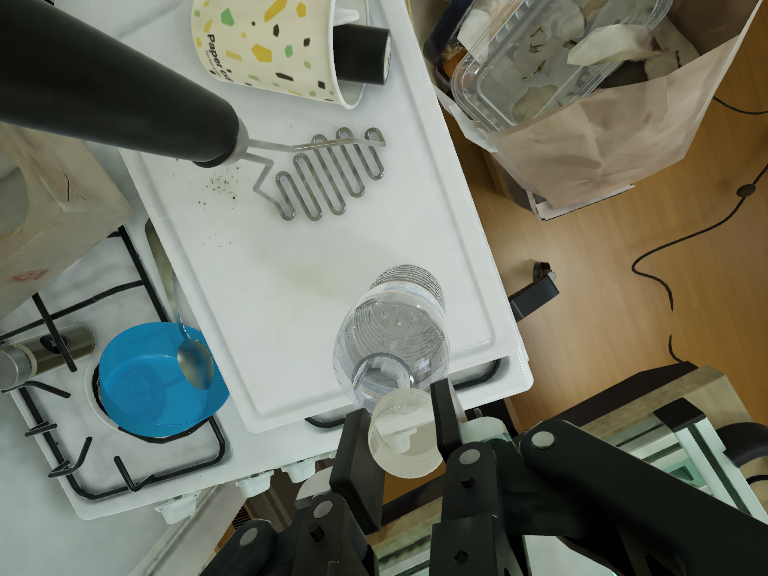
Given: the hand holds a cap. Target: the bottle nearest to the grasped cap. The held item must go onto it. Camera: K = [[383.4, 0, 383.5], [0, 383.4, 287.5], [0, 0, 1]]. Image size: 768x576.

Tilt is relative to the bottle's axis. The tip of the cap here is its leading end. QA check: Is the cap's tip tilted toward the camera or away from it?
The tip is tilted 4° away from the camera.
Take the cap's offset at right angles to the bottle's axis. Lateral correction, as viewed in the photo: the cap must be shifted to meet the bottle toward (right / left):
Left
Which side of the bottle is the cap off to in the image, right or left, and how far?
Right, 13.7 mm
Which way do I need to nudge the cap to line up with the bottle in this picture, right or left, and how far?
Left, 13.7 mm
